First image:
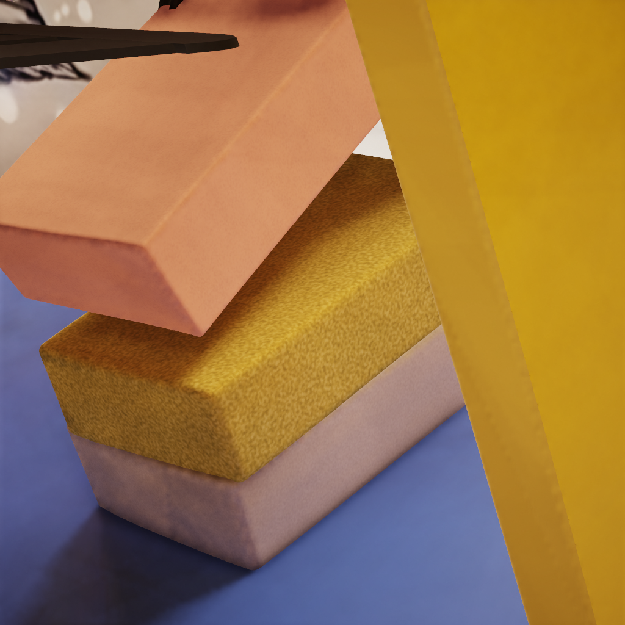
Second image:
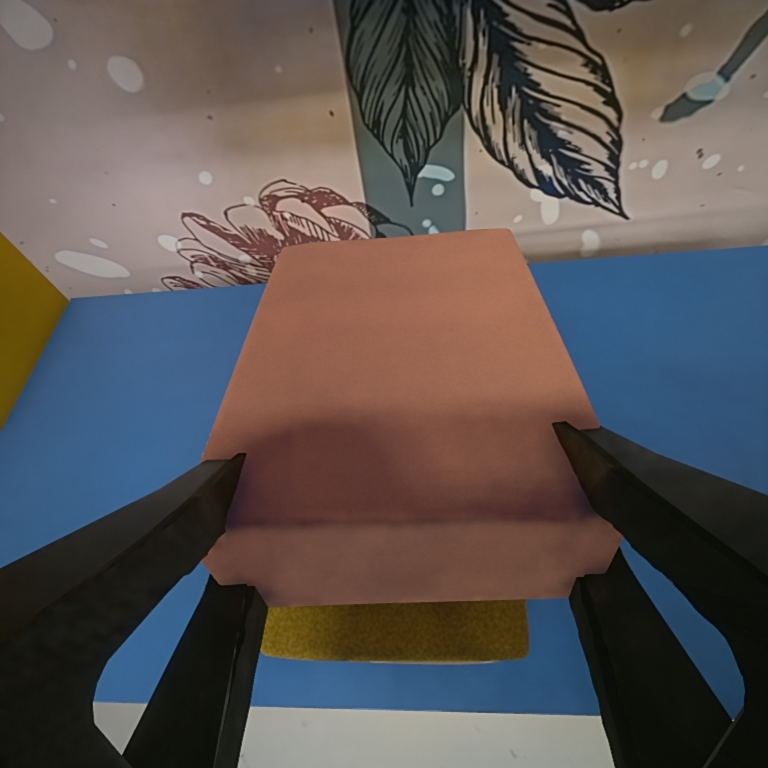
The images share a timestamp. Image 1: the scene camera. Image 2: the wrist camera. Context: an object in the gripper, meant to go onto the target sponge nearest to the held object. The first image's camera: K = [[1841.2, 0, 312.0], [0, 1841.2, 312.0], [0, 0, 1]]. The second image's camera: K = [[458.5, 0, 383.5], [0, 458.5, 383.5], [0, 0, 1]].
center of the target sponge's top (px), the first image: (268, 254)
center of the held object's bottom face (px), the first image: (226, 182)
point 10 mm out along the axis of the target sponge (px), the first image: (257, 220)
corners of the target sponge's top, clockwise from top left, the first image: (26, 348), (318, 148), (502, 164), (205, 389)
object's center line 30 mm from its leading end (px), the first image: (168, 89)
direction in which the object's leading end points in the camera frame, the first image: [0.44, 0.71, 0.56]
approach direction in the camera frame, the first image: [0.28, 0.86, 0.43]
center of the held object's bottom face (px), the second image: (406, 416)
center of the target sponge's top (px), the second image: (391, 452)
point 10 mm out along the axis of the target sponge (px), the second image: (388, 437)
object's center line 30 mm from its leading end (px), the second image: (396, 326)
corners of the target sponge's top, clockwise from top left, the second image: (300, 322), (478, 307), (538, 659), (263, 665)
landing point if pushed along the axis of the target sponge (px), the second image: (411, 448)
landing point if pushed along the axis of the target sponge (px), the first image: (250, 253)

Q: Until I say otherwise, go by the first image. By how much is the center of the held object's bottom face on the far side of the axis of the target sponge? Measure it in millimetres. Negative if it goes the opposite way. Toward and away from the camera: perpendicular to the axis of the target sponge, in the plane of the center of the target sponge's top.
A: 4

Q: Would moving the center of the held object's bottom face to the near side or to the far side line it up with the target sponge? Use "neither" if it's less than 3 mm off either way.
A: near side

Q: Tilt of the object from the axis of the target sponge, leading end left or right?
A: right

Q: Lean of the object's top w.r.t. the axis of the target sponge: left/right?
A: left

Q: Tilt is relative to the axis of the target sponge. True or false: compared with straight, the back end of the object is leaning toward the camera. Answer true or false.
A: true

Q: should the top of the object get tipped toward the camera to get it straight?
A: no

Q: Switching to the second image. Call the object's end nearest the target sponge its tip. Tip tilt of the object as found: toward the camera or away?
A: As found, the tip is tilted 14.5° toward the camera.

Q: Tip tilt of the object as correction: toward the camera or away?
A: As correction, the tip should be tilted 14.5° away from the camera.
